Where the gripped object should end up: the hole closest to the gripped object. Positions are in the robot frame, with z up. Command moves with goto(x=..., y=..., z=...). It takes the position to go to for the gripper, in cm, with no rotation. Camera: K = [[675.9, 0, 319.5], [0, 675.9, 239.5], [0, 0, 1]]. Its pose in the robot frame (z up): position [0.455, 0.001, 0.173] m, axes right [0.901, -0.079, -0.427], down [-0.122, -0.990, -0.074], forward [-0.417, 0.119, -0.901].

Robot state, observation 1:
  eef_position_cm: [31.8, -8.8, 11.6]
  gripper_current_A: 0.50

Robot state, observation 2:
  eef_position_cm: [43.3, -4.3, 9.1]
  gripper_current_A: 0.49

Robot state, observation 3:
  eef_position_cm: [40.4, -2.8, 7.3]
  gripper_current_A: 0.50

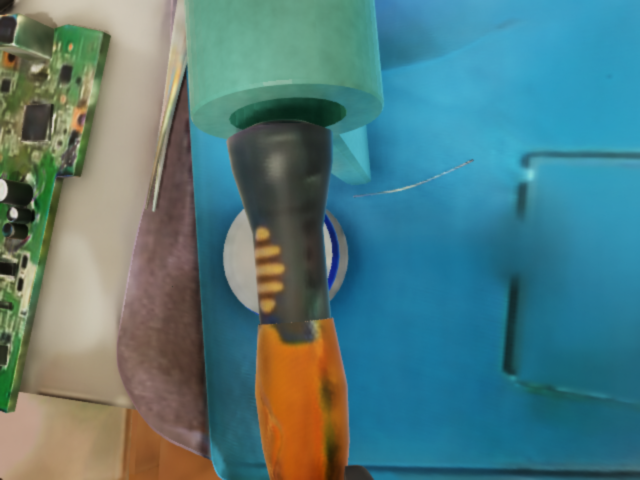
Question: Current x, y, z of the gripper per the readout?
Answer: [40.4, -2.8, 7.3]
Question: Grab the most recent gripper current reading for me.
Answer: 0.50 A
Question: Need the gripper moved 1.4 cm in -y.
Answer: goto(x=40.4, y=-4.2, z=7.3)
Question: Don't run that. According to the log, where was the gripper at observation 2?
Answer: [43.3, -4.3, 9.1]
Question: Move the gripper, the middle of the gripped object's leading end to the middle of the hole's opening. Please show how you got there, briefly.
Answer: Now at [40.4, -2.8, 7.3]
Move by [0.0, 0.3, -0.4]
x: 40.4 + 0.0 = 40.4
y: -2.8 + 0.3 = -2.5
z: 7.3 - 0.4 = 6.9
=> goto(x=40.4, y=-2.5, z=6.9)
